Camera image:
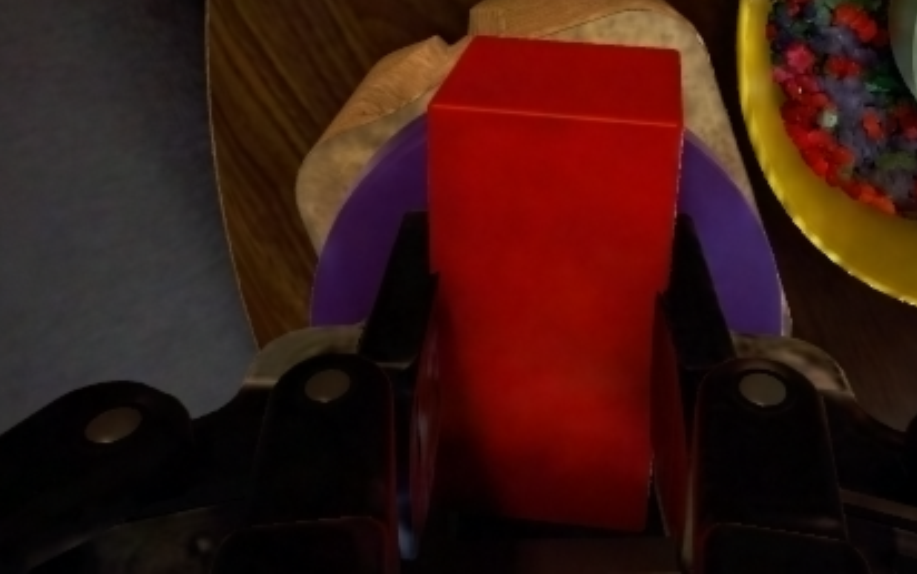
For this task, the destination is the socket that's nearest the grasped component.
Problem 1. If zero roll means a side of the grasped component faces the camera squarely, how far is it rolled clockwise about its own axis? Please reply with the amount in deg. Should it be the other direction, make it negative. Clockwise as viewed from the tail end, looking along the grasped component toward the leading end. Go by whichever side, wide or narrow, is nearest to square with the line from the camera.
5
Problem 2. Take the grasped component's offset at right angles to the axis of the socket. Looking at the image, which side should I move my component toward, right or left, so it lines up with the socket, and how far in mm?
Right, 2.0 mm
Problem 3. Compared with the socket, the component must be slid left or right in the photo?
Right
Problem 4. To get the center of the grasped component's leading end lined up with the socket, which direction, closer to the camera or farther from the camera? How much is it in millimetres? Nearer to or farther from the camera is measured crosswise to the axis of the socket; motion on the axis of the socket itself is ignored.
0.0 mm
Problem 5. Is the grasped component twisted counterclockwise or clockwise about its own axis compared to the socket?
Clockwise
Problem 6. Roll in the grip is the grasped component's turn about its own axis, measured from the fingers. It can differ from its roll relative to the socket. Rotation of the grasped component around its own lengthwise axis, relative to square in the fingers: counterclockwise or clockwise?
Clockwise
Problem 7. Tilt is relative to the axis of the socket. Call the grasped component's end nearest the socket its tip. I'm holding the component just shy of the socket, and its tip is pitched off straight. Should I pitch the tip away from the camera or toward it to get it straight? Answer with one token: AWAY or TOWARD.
TOWARD
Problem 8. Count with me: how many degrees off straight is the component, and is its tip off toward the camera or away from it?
7 degrees, away from the camera.
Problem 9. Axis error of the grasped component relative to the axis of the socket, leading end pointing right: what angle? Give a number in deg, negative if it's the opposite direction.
-2
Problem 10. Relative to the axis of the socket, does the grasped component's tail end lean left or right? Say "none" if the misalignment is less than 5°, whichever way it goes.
none
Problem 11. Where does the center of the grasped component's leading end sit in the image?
x=549, y=451
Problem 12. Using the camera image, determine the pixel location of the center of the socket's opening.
x=562, y=466
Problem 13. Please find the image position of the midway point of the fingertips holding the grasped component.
x=547, y=268
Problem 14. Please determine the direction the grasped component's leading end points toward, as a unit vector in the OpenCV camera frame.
[-0.04, 0.93, 0.37]
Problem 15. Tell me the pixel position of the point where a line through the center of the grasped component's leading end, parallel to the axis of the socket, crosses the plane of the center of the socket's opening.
x=549, y=466
